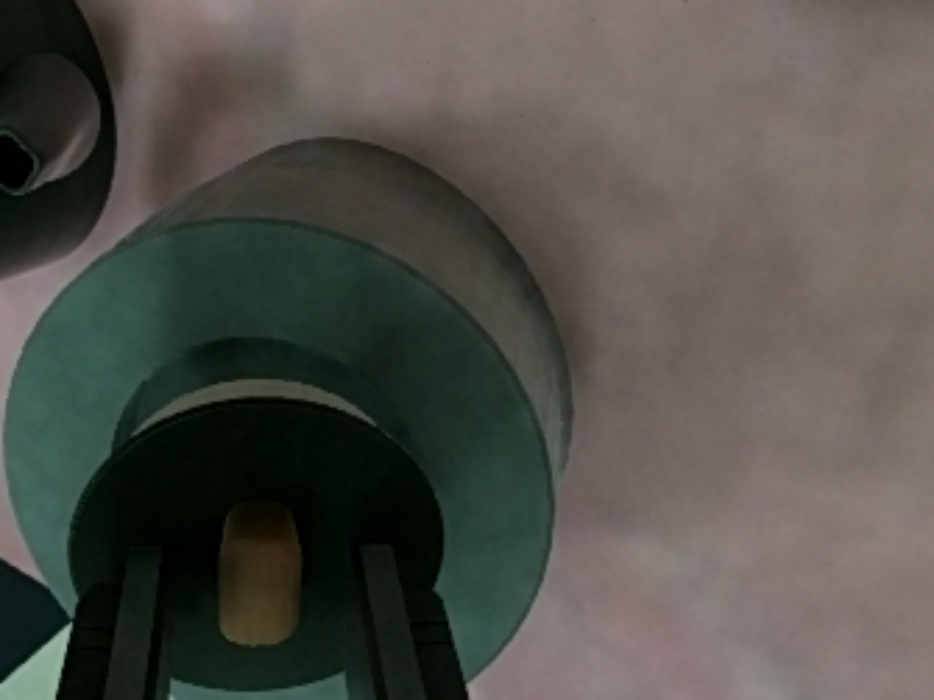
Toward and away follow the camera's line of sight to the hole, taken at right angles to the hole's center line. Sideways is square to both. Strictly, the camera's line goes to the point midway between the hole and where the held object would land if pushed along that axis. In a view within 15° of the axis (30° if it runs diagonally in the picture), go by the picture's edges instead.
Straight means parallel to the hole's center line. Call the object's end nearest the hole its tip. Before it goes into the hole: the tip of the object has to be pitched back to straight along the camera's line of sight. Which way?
Away from the lens
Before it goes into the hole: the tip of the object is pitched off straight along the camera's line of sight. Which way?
Toward the lens
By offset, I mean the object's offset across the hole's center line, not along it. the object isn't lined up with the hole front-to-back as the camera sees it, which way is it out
forward, toward the camera
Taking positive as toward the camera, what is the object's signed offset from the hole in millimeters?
+8.9 mm
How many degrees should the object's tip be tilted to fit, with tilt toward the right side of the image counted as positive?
19°
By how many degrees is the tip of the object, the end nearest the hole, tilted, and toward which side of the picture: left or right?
19° to the left
